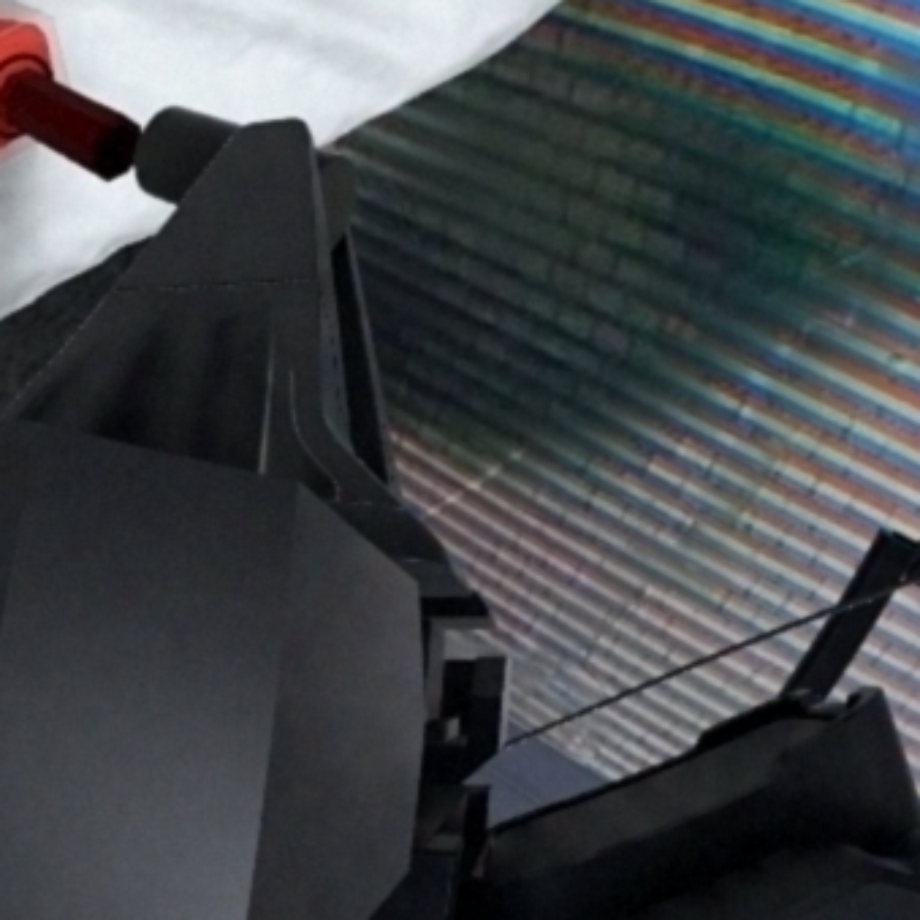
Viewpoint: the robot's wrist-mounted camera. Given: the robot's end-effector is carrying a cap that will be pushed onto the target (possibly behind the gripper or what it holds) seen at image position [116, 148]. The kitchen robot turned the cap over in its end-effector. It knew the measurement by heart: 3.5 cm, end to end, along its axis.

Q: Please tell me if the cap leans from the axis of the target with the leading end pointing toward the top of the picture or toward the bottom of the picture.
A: down
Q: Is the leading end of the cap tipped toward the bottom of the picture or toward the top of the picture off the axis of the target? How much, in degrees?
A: down, 6 degrees
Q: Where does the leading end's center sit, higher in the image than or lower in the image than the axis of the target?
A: higher
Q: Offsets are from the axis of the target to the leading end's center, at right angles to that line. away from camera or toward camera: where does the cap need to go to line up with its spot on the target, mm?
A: toward camera, 5 mm
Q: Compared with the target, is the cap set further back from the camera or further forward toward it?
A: Further back
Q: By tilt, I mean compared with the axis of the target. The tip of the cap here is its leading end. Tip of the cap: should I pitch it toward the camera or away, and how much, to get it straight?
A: Away, 3°
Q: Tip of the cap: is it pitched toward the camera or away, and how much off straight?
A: Toward, 3°
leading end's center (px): [165, 151]
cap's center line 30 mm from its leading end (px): [306, 199]
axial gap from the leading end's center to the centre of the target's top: 6 mm
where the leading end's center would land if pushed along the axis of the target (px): [142, 139]
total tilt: 7 degrees
